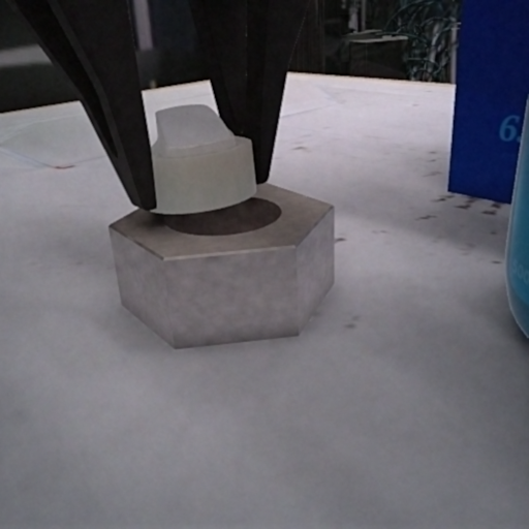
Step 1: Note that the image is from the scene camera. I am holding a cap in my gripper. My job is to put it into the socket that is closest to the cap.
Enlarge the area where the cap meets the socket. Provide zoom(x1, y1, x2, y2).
zoom(50, 0, 360, 310)
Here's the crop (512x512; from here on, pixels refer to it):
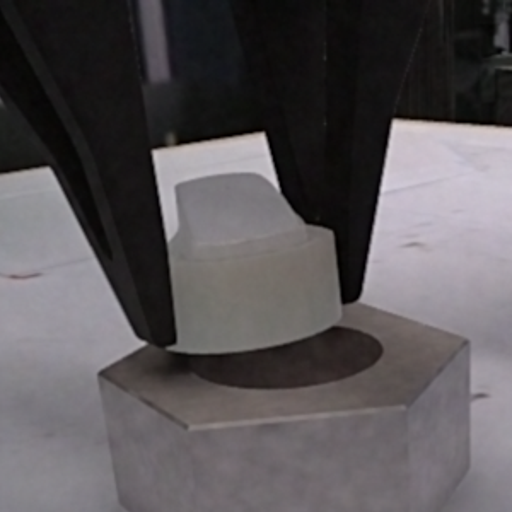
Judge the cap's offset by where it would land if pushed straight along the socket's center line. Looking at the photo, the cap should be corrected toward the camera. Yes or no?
Yes
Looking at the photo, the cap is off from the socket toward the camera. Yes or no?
No
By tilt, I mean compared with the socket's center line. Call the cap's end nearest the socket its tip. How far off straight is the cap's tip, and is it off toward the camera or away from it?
3°, toward the camera
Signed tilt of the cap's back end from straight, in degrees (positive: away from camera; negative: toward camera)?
+3°
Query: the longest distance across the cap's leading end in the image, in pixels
185
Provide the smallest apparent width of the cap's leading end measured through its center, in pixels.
45
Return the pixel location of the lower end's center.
(250, 326)
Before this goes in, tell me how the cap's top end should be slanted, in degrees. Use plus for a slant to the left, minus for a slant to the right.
-4°
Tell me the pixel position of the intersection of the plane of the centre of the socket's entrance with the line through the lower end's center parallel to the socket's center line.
(253, 352)
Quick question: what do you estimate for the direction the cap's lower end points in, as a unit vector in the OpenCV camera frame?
[0.12, 0.92, 0.36]
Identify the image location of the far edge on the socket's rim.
(282, 324)
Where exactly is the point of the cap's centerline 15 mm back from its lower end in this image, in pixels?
(236, 238)
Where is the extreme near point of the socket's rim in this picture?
(291, 388)
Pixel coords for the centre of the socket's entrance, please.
(286, 353)
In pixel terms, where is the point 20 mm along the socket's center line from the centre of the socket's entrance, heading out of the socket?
(276, 238)
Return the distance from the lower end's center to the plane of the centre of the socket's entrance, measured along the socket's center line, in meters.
0.0048
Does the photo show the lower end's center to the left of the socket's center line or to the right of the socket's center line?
Left
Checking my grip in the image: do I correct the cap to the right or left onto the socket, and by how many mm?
Right, 5.7 mm
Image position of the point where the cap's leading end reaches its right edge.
(342, 312)
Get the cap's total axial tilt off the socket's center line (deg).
5
